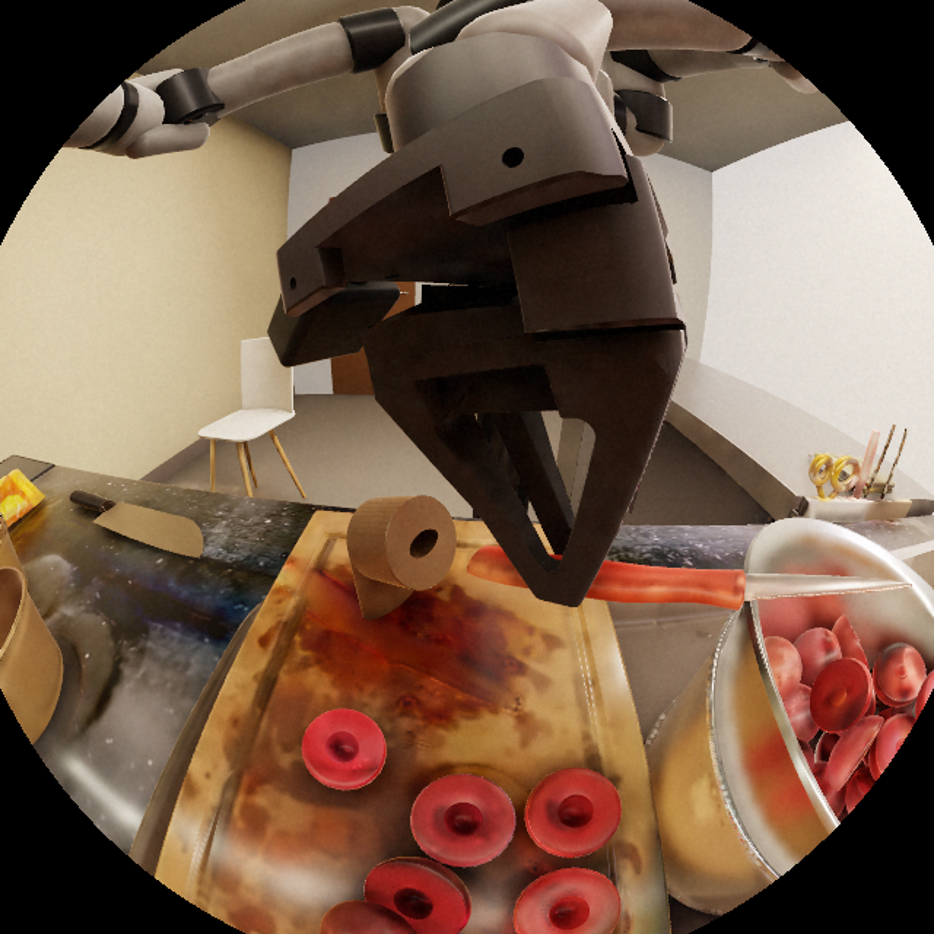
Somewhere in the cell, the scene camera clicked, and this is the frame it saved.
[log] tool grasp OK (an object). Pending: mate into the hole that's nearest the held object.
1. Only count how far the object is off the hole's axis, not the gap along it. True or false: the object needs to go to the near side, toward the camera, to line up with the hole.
True
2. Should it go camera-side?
Yes.
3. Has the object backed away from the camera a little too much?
Yes
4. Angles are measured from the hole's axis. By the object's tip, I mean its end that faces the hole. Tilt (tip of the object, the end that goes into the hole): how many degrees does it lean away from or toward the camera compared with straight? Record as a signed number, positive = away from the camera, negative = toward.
-2°
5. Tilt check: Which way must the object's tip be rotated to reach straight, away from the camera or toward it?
The tip must be rotated 2° away from the camera.
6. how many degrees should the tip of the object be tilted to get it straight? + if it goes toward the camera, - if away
-2°
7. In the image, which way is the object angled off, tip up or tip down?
Tip up
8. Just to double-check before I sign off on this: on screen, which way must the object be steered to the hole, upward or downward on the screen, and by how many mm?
Upward, 4.4 mm
